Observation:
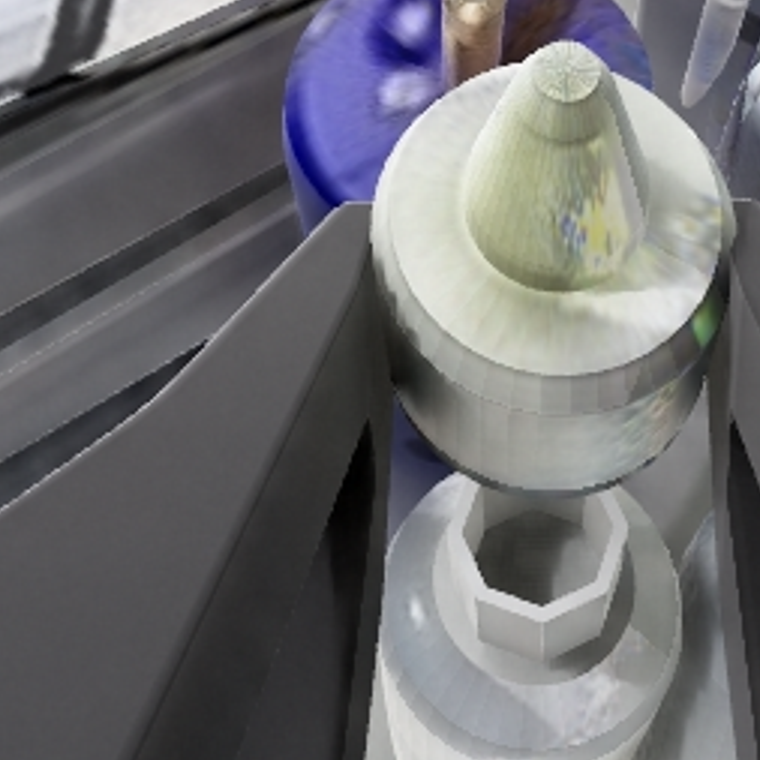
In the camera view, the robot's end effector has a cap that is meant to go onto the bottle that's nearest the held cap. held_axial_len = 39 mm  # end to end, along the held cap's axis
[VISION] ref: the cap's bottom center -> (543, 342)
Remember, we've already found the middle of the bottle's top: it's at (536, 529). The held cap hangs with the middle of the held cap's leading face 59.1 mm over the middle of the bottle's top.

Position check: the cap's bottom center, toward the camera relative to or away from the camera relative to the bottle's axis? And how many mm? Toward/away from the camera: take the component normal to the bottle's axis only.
3.7 mm toward
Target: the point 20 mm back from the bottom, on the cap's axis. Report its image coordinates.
(546, 221)
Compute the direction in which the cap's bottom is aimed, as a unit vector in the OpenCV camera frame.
[0.02, 0.50, 0.86]
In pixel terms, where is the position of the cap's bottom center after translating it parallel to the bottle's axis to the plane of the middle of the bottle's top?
(536, 567)
